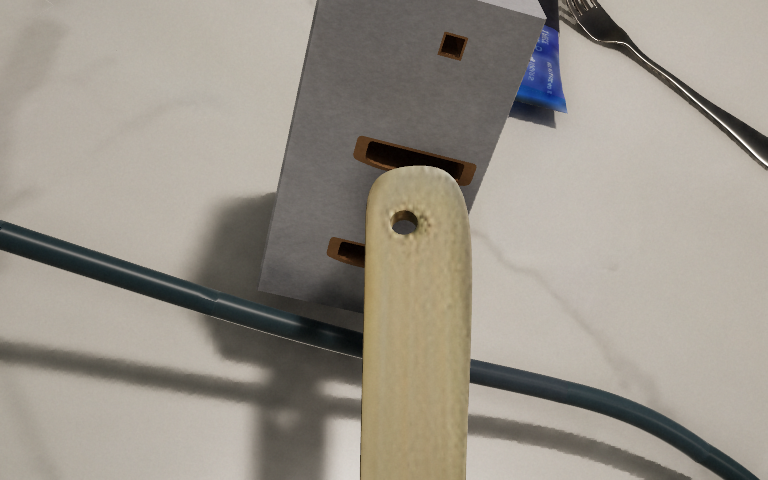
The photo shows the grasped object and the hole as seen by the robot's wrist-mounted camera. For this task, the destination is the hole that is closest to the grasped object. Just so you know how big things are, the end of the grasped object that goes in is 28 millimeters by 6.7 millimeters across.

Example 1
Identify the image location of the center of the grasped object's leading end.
(416, 169)
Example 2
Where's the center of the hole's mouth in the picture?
(414, 163)
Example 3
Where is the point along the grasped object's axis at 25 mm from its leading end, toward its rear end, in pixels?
(417, 251)
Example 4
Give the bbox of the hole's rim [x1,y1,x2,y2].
[366, 142, 463, 181]
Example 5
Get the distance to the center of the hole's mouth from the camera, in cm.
21.3 cm
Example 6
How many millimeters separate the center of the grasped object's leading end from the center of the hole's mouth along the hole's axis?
8 mm
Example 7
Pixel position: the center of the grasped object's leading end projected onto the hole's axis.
(414, 177)
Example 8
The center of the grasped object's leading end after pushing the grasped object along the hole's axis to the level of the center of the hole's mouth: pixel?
(415, 155)
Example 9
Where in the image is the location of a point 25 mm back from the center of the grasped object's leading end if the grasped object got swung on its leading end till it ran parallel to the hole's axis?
(417, 218)
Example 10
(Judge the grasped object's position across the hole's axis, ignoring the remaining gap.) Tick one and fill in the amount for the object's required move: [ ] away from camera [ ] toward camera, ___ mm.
Away from camera, 2 mm
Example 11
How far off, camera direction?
2 mm too close to the camera.
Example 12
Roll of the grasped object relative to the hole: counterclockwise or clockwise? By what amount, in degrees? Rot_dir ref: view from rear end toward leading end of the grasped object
16° counterclockwise
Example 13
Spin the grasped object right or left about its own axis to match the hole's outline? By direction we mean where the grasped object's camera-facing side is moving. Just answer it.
right
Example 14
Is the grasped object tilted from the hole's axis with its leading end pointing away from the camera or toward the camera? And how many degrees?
30° toward
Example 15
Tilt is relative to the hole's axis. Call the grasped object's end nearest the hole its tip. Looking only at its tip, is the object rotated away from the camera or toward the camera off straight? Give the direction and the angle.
Toward the camera, 30°
